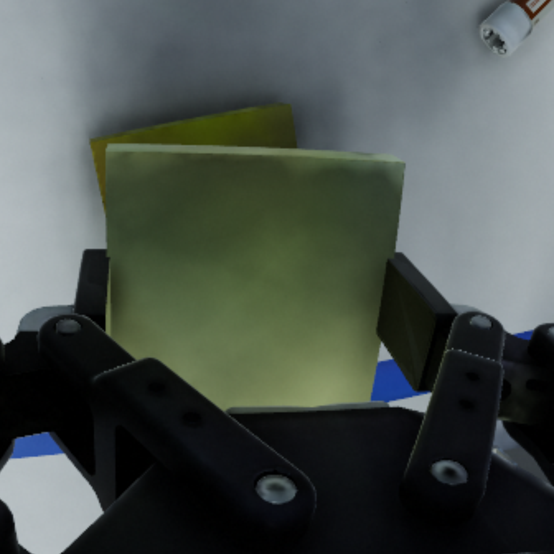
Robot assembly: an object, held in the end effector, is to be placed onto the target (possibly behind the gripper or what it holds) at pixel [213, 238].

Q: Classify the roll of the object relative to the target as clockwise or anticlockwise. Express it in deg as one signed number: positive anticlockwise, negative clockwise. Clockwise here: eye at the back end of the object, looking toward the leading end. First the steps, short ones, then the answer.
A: Across its leading end, its midline runs from (107, 282) to (378, 285)
Matched to the target, that would run from (110, 309) to (379, 259)
So it's rolled about 12° clockwise
So: -12
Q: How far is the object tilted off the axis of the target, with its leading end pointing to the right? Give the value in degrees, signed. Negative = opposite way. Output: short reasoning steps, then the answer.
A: Leading end at (248, 284)
10 mm back along its center line: (254, 298)
If it were straight, that would be at (258, 296)
The difference has a component of 3.4 px to the left
At about 3.67 px/mm, that's 3.4 / 3.67 = 0.9 mm
Its back end leans asin(0.9 / 10) = 5° that way, so its leading end points to the right
So: 5
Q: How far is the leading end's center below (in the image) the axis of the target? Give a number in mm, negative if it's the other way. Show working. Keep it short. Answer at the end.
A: Leading end at (248, 284), target at (213, 238)
Gap along the axis ≈ 67.0 mm
Pushed straight on, it lands at (201, 228)
Its miss has a component of 10.9 px toward the top of the picture
Scale that way ≈ 2.57 px/mm
Offset = 10.9 / 2.57 = 4.2 mm
So: -4.2
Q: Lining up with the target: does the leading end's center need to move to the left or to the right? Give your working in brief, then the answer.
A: Leading end at (248, 284), target at (213, 238)
Gap along the axis ≈ 67.0 mm
Pushed straight on, it lands at (201, 228)
Its miss has a component of 12.5 px to the left
Scale that way ≈ 2.59 px/mm
Offset = 12.5 / 2.59 = 4.8 mm
So: right
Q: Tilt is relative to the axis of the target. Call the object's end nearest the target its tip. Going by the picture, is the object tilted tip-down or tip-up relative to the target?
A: tip-up
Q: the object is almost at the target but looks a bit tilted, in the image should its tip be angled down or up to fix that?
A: its tip should be angled down.
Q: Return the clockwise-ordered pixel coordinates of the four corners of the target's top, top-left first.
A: (88, 141), (291, 102), (319, 323), (137, 366)
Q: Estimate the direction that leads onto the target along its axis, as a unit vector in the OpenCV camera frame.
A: [-0.10, -0.29, 0.95]
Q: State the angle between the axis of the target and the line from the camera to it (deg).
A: 19
